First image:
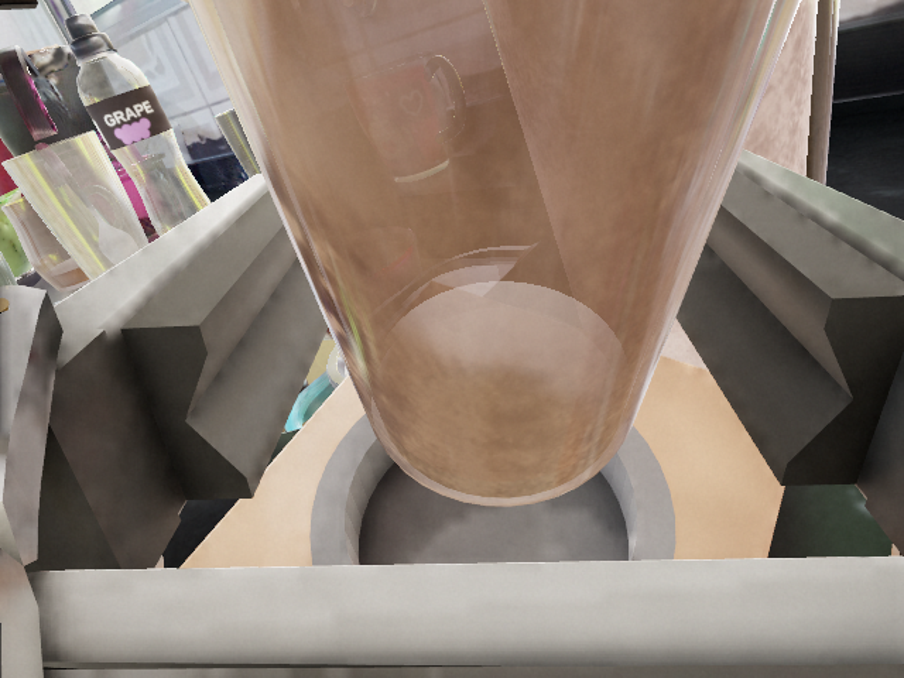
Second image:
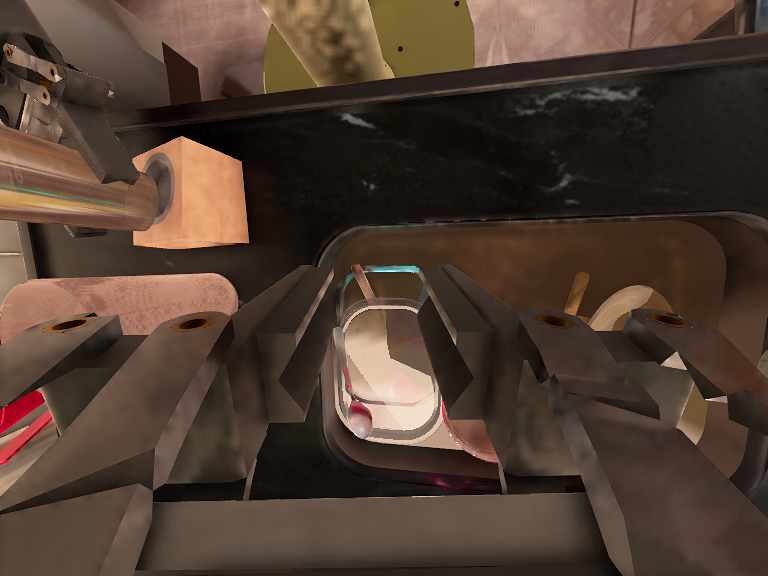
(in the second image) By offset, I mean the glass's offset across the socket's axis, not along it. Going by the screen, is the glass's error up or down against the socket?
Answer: The error is down on the screen.
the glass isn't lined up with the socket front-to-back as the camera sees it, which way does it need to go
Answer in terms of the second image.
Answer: back, away from the camera
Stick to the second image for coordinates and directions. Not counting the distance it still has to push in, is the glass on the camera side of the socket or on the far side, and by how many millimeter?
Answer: On the camera side, 10.4 mm.
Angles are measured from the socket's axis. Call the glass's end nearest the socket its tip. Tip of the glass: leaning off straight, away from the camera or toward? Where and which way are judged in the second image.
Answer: Toward
